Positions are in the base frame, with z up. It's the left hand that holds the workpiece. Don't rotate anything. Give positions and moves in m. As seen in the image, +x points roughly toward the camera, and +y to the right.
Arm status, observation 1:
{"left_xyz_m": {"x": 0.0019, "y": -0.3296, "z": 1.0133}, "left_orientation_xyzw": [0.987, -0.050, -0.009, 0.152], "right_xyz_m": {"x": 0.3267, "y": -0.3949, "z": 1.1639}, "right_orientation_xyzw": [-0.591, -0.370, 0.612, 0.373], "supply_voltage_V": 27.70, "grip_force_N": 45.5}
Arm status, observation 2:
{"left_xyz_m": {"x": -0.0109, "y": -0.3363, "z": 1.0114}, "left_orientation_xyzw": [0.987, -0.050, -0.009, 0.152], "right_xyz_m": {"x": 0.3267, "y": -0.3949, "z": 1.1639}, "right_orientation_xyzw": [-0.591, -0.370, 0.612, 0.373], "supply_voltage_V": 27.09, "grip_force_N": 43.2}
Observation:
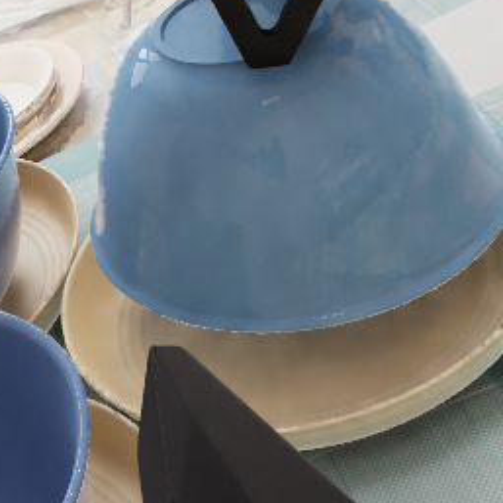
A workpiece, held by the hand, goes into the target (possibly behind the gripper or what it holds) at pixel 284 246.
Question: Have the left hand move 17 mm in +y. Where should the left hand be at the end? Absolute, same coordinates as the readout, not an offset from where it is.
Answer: {"x": -0.0109, "y": -0.3193, "z": 1.0114}
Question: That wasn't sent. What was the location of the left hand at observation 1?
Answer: {"x": 0.0019, "y": -0.3296, "z": 1.0133}
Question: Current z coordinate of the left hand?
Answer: 1.0114 m
